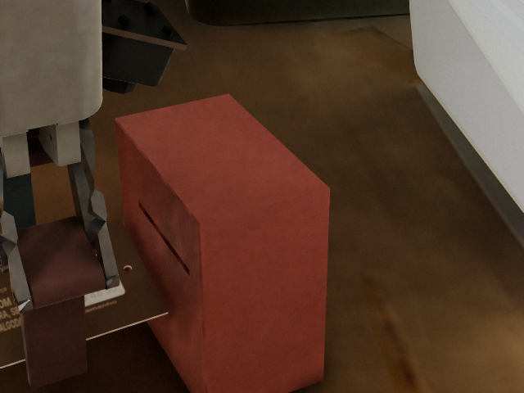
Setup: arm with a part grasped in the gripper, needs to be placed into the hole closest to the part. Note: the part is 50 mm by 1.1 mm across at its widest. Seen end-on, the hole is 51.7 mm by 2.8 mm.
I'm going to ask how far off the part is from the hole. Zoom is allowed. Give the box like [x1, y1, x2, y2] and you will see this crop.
[10, 93, 310, 393]
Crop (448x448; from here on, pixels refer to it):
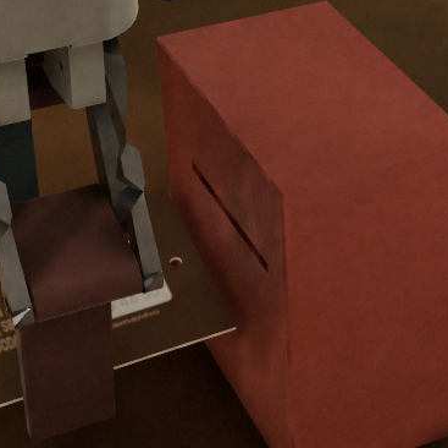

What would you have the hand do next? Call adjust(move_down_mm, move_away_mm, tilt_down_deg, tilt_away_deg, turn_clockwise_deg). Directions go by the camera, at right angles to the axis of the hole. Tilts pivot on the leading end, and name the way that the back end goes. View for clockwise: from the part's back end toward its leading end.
adjust(-8.4, -26.6, -2, 0, -17)
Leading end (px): (199, 256)
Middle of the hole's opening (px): (228, 214)
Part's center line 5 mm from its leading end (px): (181, 261)
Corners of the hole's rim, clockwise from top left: (192, 160), (267, 264), (268, 273), (192, 169)
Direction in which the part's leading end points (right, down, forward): [0.89, -0.26, 0.38]
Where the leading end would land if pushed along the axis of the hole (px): (210, 253)
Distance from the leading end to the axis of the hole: 27.9 mm
